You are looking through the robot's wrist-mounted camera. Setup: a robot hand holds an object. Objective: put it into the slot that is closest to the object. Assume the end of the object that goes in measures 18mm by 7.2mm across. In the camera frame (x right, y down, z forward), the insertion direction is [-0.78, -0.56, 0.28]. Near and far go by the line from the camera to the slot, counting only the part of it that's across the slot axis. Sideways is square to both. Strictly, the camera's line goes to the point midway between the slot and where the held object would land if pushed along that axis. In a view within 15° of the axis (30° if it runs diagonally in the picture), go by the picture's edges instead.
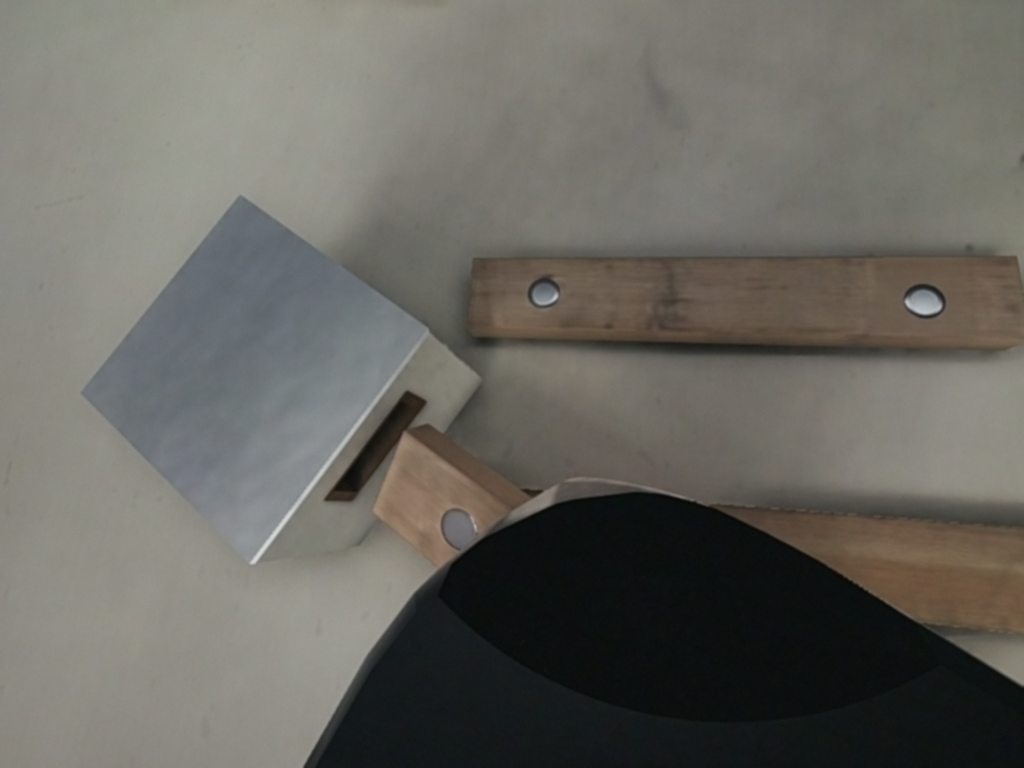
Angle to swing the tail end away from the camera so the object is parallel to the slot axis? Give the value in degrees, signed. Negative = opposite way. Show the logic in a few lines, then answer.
If it were straight, the object would be seen about 70° from end-on
It's seen about 65° from end-on
Its tail end leans 70 - 65 = 5° closer to the camera, so its leading end points farther from the camera
So: 5
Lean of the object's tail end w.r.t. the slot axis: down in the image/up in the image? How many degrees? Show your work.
Leading end at (399, 466)
10 mm back along its center line: (440, 498)
If it were straight, that would be at (440, 500)
The difference has a component of 1.8 px up in the image
At about 5.87 px/mm, that's 1.8 / 5.87 = 0.3 mm
Its tail end leans asin(0.3 / 10) = 2° that way, so its leading end points down in the image
So: up, 2°
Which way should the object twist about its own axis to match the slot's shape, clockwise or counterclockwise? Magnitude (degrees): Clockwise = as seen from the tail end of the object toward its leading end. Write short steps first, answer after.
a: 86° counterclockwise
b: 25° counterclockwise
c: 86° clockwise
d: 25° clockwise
Across its leading end, its midline runs from (383, 505) to (416, 425)
Matched to the slot, that would run from (370, 508) to (427, 425)
So it's rolled about 25° counterclockwise
So: d
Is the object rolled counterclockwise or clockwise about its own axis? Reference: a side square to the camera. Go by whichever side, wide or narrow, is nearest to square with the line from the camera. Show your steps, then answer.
Across its leading end, its midline runs from (383, 505) to (416, 425)
Square to the camera, that would run from (366, 507) to (430, 428)
So it's rolled about 35° counterclockwise
So: counterclockwise
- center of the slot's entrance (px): (378, 448)
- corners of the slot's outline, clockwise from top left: (401, 400), (419, 409), (357, 492), (333, 491)
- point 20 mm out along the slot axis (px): (460, 515)
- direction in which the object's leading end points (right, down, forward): [-0.79, -0.50, 0.35]
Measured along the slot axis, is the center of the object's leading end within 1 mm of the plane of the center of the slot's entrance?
no
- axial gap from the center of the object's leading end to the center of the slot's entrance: 5.5 mm
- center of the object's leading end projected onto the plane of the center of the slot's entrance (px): (377, 448)
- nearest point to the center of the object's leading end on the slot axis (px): (399, 465)
